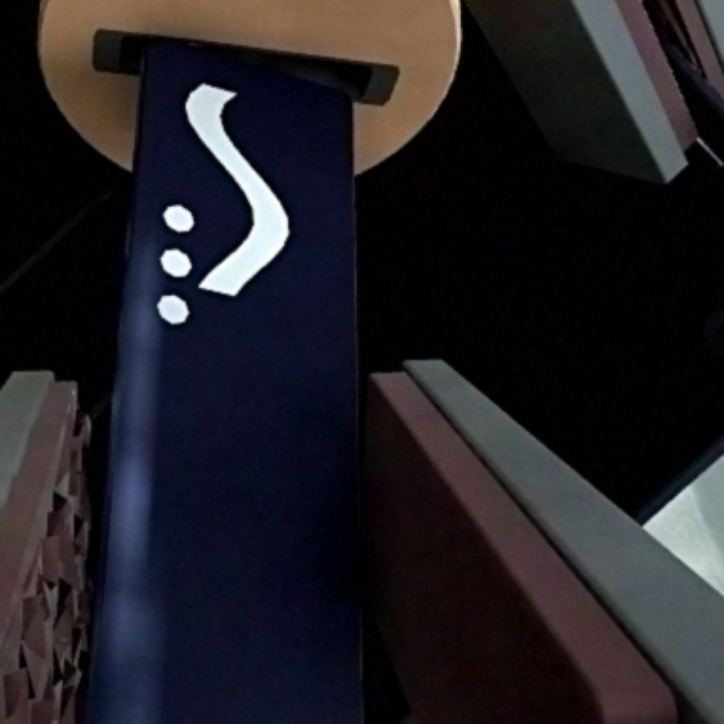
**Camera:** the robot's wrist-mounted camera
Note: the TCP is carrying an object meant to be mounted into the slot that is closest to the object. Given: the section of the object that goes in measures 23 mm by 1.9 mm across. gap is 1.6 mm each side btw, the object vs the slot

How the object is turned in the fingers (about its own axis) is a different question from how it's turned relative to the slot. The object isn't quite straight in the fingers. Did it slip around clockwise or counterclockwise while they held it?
It slipped around clockwise, 20 degrees.

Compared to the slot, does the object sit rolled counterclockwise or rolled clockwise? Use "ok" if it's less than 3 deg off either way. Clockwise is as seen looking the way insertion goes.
clockwise

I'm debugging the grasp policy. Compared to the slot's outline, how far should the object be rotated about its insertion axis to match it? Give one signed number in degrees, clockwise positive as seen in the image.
-13°

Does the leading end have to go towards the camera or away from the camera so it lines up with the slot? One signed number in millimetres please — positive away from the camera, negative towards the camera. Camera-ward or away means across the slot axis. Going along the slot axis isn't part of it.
+0.3

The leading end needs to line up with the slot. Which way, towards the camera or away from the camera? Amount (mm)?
0.3 mm away

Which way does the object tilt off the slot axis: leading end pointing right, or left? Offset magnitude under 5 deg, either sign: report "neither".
neither

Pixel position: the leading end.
[250, 67]

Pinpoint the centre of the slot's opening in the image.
[245, 68]

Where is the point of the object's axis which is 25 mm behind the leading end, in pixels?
[244, 268]

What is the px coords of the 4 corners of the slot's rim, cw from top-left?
[121, 34], [375, 65], [362, 100], [118, 70]

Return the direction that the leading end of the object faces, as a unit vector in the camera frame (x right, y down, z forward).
[0.06, -0.91, 0.41]

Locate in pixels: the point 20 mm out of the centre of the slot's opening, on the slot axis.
[238, 226]

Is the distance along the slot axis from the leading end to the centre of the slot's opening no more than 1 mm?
yes

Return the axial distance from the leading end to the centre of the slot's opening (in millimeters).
0.2

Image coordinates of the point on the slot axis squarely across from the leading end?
[245, 69]

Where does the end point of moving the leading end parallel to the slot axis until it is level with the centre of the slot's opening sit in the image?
[250, 65]
